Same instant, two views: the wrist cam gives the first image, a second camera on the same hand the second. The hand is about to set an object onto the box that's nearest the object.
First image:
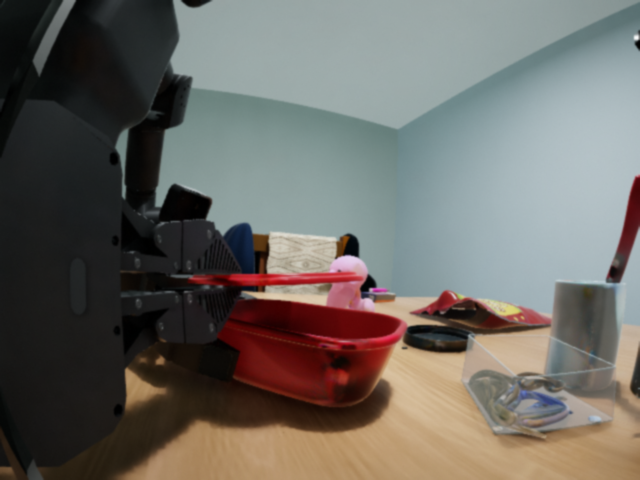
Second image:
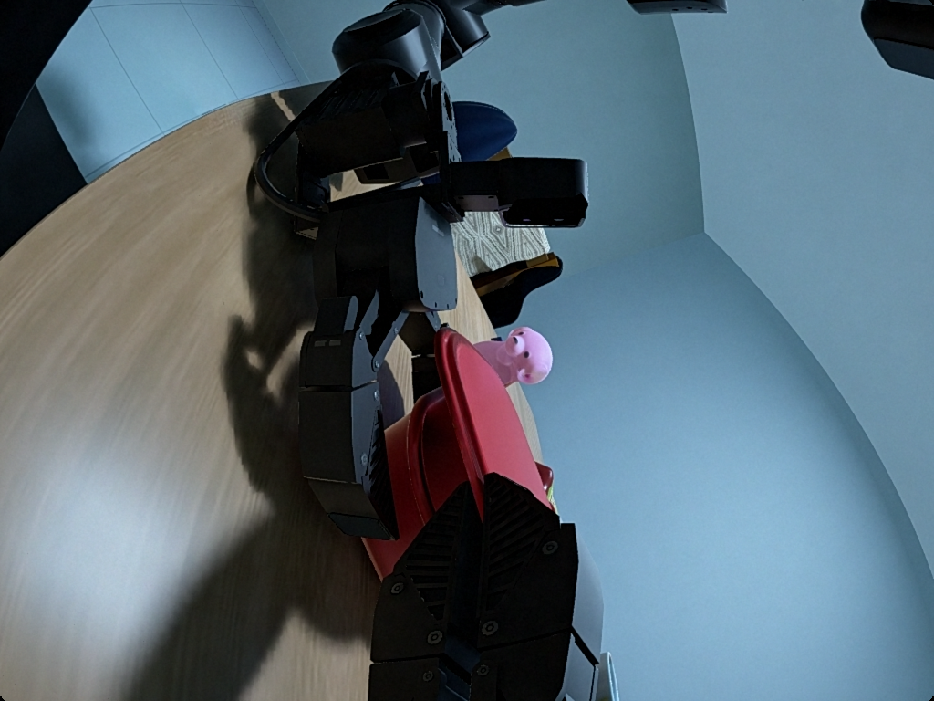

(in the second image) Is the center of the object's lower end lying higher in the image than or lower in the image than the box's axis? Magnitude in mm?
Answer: 26 mm higher
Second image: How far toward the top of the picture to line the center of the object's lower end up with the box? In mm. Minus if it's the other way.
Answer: -26
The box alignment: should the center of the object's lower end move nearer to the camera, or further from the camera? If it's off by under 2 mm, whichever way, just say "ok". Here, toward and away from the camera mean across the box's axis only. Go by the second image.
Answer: further
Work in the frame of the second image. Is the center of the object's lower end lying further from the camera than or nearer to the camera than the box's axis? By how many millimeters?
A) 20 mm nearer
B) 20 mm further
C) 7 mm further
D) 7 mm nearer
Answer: A
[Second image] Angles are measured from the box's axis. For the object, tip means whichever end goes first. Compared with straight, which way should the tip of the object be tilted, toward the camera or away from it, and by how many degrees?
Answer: Toward the camera, 2°
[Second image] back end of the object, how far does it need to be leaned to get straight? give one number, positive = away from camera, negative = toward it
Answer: +2°
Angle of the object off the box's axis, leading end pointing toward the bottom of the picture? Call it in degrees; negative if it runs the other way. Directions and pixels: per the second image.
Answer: 6
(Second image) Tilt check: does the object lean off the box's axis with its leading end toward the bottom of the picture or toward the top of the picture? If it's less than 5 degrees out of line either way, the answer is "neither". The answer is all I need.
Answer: down
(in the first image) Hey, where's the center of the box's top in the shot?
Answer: (304, 314)
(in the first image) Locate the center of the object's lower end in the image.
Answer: (267, 282)
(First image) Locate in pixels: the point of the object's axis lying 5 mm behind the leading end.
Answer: (267, 276)
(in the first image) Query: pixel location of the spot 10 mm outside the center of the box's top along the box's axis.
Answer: (305, 302)
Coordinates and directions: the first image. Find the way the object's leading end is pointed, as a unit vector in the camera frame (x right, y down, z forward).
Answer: [0.03, 0.99, -0.11]
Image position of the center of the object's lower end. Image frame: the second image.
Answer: (504, 468)
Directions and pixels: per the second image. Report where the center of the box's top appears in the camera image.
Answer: (484, 520)
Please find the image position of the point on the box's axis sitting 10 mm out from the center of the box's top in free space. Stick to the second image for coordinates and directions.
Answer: (500, 516)
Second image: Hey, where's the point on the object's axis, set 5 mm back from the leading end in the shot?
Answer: (513, 464)
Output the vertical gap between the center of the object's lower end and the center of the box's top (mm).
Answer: 24
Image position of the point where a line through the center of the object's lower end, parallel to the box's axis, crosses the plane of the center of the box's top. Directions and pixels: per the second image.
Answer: (463, 478)
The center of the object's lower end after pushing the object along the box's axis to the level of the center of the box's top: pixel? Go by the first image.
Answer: (266, 310)
